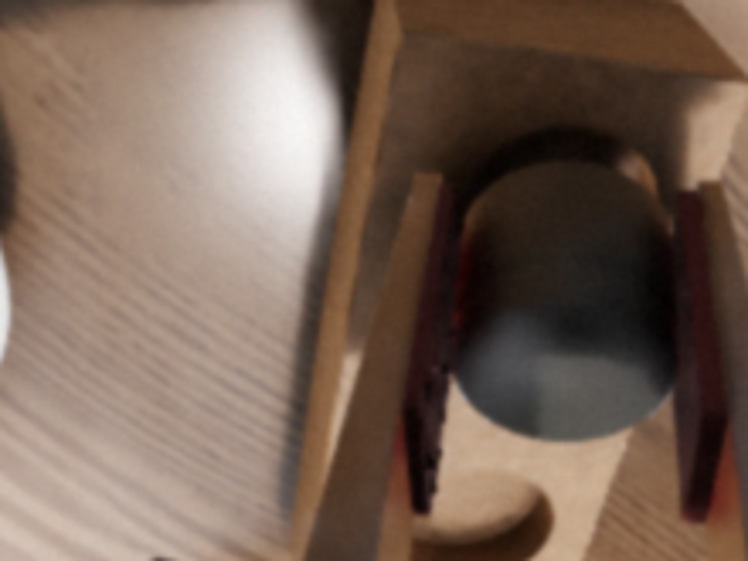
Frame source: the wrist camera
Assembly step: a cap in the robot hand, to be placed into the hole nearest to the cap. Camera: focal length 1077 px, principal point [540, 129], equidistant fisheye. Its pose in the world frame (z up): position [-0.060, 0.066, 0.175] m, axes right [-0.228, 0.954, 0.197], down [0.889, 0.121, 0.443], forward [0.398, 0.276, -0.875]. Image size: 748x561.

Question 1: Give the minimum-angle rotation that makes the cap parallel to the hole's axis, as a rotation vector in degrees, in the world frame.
[-10, -13, 0]
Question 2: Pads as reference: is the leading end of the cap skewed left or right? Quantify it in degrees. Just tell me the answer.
0 degrees
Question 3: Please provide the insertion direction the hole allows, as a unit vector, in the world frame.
[0.00, 0.00, -1.00]
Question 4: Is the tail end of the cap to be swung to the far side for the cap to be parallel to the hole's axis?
No
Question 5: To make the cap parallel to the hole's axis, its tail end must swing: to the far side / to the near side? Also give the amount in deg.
5 degrees to the near side
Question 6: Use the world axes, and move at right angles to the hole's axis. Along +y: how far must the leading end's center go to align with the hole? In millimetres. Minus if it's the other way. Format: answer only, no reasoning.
0.2
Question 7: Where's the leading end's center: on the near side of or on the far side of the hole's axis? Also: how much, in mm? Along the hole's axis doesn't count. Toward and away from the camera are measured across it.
0.2 mm to the near side
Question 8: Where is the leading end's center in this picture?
[567, 242]
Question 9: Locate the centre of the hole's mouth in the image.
[558, 218]
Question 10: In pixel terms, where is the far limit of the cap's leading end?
[598, 310]
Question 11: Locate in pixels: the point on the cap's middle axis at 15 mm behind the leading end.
[565, 315]
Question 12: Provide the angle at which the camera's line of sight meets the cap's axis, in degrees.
43
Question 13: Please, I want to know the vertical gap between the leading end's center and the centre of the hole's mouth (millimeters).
7.2
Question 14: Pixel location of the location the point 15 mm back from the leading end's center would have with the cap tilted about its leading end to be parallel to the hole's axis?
[591, 299]
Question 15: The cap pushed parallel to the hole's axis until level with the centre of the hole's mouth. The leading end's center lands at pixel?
[557, 217]
